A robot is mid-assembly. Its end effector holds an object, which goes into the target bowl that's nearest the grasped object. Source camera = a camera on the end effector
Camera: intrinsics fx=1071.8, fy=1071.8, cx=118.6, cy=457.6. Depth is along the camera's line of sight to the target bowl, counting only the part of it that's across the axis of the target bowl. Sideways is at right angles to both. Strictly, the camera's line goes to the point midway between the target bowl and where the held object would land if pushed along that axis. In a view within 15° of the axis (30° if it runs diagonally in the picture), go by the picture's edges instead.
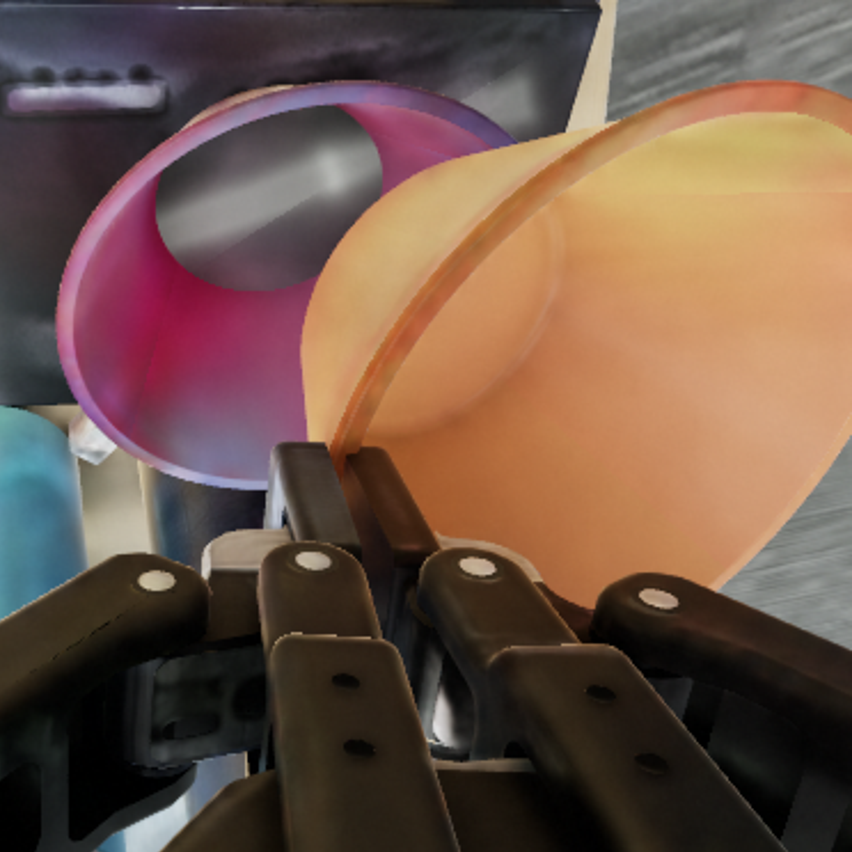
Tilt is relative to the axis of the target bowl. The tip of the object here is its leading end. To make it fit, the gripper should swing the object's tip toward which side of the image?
Right
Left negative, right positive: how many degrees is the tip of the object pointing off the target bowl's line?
-20°
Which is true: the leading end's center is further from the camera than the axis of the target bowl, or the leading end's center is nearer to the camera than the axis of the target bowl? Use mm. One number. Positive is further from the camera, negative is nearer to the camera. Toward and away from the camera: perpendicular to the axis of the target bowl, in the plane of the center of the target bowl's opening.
-14.0
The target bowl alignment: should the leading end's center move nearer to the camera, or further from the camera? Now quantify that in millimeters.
Further, 14.0 mm
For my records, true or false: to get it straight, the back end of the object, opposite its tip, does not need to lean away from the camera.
False
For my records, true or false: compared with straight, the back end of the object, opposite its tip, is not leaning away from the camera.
True
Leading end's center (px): (431, 303)
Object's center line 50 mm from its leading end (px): (600, 425)
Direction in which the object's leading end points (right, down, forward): [-0.36, -0.53, 0.76]
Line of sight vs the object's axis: 46 deg
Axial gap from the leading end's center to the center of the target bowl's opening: 25.8 mm
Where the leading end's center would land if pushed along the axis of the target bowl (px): (399, 233)
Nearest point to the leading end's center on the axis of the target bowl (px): (330, 393)
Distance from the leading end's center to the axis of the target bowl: 30.0 mm
